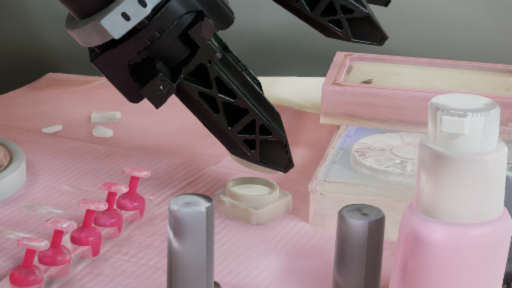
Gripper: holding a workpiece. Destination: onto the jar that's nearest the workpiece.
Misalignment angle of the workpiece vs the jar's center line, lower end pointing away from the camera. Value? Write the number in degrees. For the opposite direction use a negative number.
1
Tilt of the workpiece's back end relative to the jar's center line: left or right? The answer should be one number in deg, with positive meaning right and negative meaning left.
13
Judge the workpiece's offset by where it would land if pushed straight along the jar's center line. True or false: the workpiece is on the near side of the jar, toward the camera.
False
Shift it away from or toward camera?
Toward
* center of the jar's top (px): (252, 185)
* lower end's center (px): (258, 159)
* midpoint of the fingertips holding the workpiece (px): (279, 156)
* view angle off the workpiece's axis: 69 deg
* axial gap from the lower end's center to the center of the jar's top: 10.4 mm
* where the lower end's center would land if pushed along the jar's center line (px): (257, 179)
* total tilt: 13 deg
